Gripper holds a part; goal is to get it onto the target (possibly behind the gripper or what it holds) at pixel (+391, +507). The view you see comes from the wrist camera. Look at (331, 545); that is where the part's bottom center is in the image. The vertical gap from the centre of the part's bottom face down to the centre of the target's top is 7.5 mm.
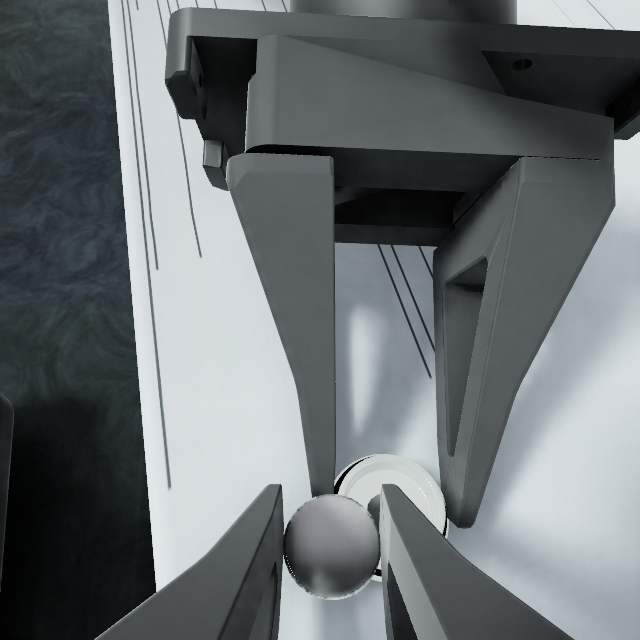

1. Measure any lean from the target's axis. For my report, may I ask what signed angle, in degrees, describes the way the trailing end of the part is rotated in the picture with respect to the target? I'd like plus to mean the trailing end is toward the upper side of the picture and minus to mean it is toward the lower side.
-5°

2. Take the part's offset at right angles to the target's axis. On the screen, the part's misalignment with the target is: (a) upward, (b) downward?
(b) downward

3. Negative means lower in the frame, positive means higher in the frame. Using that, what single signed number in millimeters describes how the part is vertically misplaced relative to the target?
-9.9 mm

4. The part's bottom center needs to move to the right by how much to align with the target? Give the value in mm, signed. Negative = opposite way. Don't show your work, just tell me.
14.3

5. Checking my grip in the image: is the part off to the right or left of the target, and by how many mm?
Left, 14.3 mm
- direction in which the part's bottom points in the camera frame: [0.02, 0.46, 0.89]
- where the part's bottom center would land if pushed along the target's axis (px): (329, 552)
